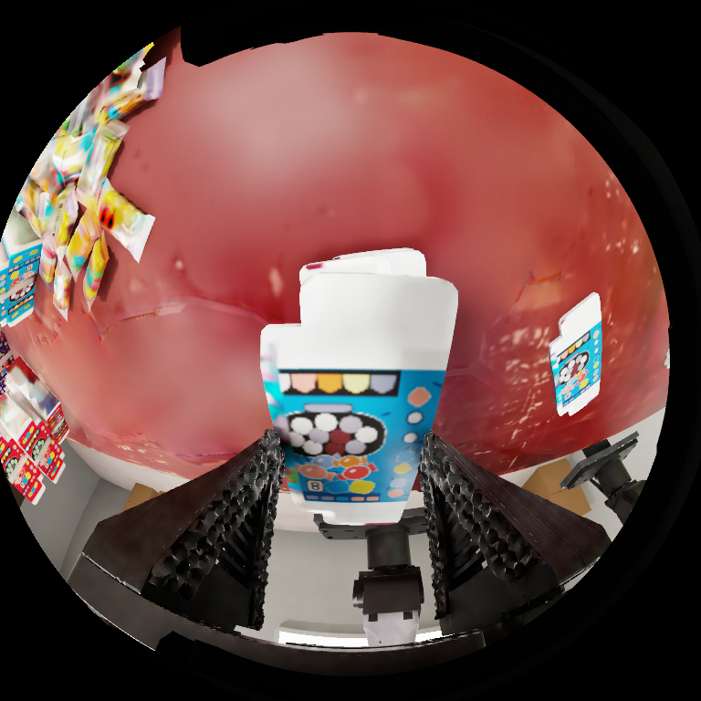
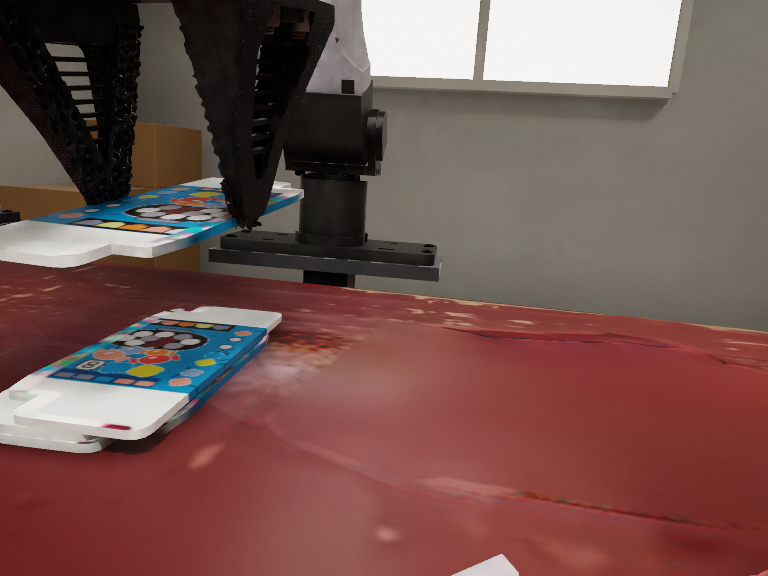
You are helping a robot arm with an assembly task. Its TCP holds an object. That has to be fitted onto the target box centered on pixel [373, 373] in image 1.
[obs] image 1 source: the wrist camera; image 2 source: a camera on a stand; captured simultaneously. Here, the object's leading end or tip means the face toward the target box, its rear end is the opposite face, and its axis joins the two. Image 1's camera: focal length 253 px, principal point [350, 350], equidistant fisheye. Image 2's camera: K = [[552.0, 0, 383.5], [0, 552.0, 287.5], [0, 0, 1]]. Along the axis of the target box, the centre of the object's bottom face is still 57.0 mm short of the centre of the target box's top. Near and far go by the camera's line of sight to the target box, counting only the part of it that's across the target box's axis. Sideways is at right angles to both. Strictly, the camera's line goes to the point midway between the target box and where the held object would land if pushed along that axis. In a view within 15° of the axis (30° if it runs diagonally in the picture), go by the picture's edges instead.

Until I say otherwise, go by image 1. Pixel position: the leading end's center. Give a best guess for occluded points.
[351, 448]
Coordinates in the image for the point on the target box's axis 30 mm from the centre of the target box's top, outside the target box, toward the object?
[376, 410]
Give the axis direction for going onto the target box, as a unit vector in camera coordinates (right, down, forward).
[0.01, -0.54, 0.84]
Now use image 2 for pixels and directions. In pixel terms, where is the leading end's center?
[181, 213]
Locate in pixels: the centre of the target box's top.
[165, 348]
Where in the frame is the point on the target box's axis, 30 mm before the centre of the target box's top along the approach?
[163, 277]
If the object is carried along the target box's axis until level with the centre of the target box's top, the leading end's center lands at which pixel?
[183, 356]
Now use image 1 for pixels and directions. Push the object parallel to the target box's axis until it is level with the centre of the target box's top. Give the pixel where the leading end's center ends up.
[352, 365]
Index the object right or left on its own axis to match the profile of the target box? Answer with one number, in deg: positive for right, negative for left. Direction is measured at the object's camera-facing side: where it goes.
-9
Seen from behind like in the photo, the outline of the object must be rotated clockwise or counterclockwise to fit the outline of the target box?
counterclockwise
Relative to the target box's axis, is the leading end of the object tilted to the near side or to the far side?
far side
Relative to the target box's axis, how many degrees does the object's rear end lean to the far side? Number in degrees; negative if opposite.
-7
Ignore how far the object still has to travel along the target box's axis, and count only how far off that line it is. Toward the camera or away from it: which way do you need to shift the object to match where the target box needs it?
Away
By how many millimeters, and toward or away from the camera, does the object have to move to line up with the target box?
6 mm away from the camera.
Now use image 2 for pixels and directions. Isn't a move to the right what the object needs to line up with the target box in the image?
No
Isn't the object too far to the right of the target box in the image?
Yes
